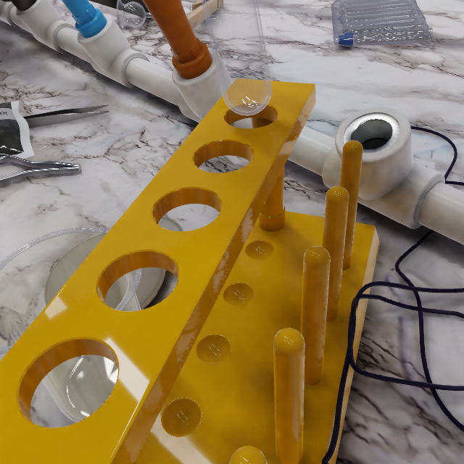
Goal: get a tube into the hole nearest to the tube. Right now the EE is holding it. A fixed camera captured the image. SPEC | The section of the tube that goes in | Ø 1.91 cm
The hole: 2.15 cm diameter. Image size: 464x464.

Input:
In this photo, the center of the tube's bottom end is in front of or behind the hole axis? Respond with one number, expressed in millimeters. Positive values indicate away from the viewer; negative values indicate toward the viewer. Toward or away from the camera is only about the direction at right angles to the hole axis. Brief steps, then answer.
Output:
Bottom at [251, 114], hole at [251, 115]
Gap along the axis ≈ 3.4 mm
Pushed straight in, it lands at [252, 121]
Its miss has a component of 6.8 px toward the viewer
Scale that way ≈ 1.16 px/mm
Offset = 6.8 / 1.16 = 5.9 mm
=> -5.9
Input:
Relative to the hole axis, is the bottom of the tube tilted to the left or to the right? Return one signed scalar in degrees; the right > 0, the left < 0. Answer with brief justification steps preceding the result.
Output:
Bottom at [251, 114]
30 mm back along its center line: [236, 35]
If it were straight, that would be at [246, 37]
The difference has a component of 10.8 px to the left
At about 2.76 px/mm, that's 10.8 / 2.76 = 3.9 mm
Its upper end leans asin(3.9 / 30) = 7° that way, so its bottom points to the right
=> 7
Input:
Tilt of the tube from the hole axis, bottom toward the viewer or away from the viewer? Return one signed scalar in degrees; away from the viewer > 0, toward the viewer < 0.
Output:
-11
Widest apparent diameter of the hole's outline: 53 px
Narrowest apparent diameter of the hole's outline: 25 px
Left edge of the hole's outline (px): [224, 117]
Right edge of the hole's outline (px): [277, 113]
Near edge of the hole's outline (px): [251, 128]
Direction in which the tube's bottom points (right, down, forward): [0.21, 0.85, 0.49]
